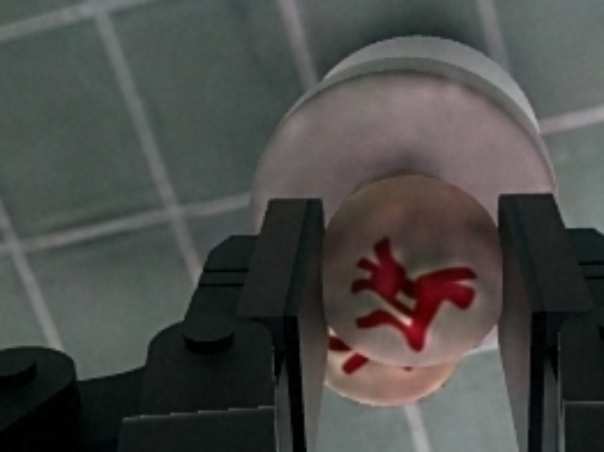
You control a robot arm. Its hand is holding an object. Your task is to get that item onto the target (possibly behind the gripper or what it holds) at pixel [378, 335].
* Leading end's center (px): x=411, y=255
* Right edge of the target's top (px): x=461, y=354
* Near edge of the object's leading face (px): x=431, y=173
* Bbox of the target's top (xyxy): [294, 256, 463, 409]
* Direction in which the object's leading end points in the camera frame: [0.02, -0.49, 0.87]
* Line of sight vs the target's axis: 27°
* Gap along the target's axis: 5.3 mm
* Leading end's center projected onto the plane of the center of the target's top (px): x=414, y=241
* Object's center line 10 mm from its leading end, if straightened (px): x=405, y=284
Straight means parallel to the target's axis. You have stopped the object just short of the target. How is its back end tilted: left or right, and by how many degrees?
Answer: Right, 7°
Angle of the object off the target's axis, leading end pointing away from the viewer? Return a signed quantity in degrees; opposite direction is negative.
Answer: -5
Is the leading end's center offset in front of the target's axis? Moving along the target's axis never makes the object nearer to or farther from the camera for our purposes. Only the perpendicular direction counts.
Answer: Yes
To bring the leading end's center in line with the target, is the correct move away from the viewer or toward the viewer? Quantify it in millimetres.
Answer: 15.7 mm away
